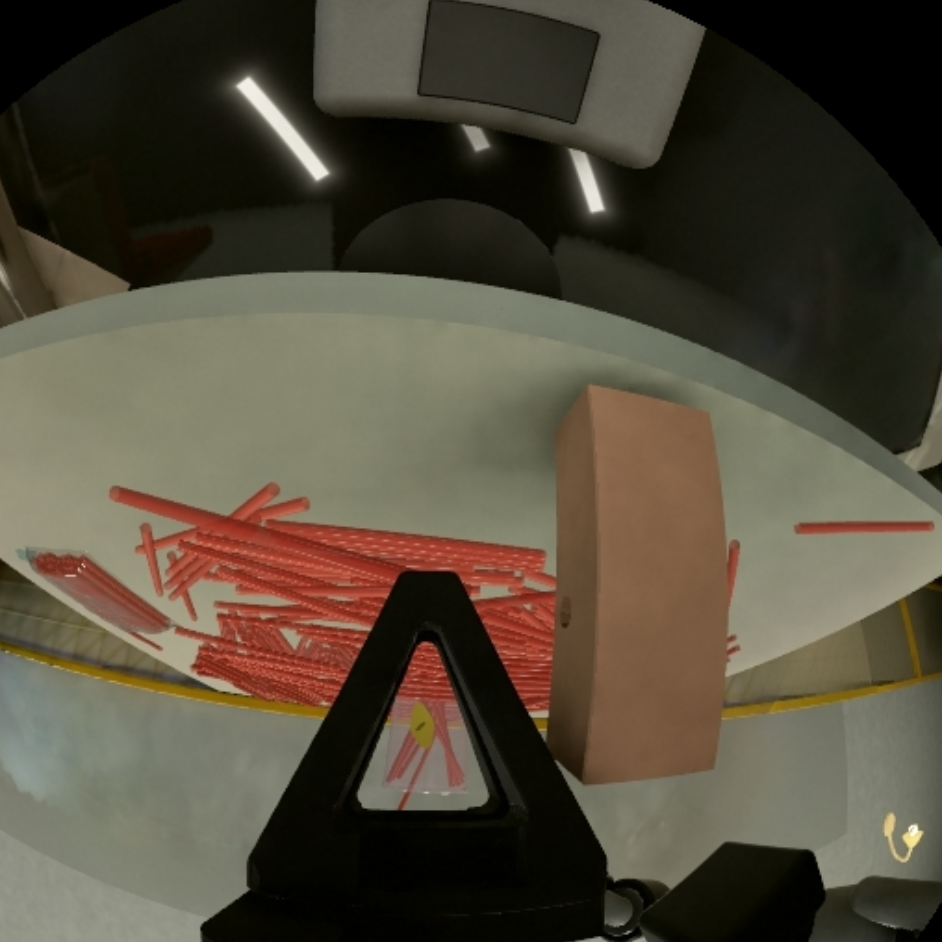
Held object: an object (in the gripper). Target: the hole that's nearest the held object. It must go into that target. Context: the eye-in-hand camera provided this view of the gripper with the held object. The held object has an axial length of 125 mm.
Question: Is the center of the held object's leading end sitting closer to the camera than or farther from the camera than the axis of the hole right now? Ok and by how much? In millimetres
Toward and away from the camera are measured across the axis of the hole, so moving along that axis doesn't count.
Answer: 1.6 mm farther

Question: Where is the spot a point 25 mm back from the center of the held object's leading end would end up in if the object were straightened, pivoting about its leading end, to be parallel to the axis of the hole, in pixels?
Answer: (372, 589)

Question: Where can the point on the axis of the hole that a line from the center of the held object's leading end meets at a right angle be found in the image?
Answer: (470, 606)

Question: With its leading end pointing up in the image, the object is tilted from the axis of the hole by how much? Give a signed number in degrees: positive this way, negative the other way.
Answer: -12.5

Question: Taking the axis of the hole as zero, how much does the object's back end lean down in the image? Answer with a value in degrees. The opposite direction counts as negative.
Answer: -12.5

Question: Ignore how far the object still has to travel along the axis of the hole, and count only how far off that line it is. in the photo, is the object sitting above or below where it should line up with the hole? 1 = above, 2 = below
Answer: 1

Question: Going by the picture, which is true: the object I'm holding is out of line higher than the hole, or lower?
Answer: higher

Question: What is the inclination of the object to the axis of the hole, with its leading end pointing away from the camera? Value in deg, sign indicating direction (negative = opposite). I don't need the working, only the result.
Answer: -5.5

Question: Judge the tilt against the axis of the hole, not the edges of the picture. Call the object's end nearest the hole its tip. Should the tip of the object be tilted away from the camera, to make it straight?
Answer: Yes

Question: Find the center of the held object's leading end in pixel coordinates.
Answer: (469, 595)

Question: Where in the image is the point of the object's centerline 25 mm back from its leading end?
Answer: (377, 569)

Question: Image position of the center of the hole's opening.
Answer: (565, 611)

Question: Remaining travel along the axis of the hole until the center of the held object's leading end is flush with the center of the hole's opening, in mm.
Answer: 25.5 mm
